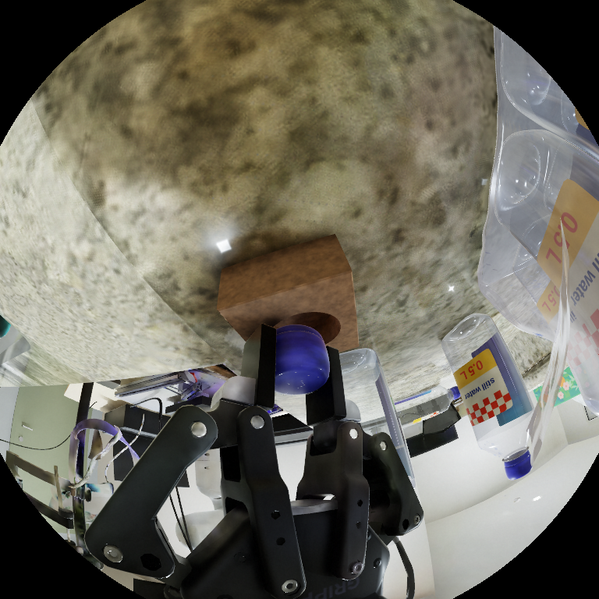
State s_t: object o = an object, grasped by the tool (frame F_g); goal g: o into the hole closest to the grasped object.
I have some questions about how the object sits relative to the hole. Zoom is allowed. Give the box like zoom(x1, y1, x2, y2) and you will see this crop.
zoom(200, 220, 400, 420)
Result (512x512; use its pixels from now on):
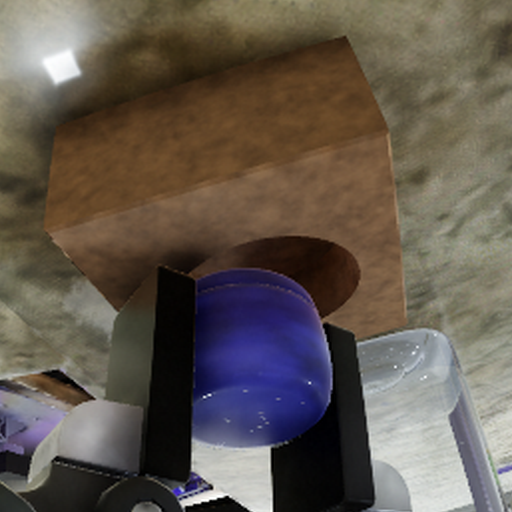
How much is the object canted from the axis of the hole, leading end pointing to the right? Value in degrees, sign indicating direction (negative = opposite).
3
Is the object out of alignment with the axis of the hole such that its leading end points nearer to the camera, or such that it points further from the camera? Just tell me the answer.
further
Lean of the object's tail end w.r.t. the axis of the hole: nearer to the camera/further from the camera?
nearer
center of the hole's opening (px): (270, 292)
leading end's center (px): (239, 315)
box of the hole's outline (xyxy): [179, 236, 360, 336]
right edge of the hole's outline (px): (360, 275)
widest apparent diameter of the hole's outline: 183 px
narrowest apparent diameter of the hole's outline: 96 px
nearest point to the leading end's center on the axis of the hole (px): (274, 310)
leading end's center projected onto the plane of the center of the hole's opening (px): (237, 296)
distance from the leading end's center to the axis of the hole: 6.8 mm
